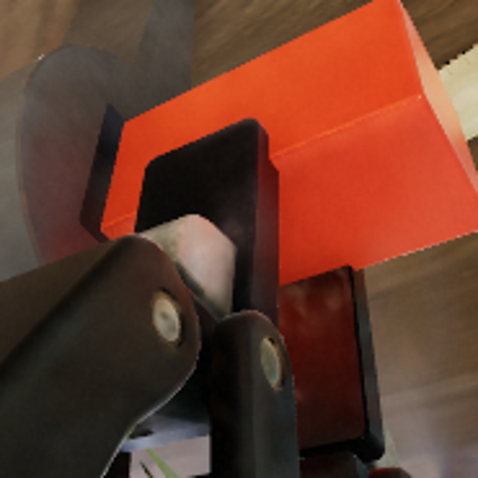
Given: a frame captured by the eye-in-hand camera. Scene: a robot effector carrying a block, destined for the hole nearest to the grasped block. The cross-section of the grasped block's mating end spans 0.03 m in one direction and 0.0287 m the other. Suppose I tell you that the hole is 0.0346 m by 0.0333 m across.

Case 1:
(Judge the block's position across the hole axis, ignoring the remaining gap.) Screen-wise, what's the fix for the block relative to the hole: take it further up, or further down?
Take it further up on the screen.
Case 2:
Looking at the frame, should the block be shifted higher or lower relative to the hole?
Higher
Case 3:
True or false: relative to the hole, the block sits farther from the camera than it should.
False
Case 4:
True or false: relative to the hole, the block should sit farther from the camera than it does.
True
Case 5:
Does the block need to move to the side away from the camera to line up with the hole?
Yes
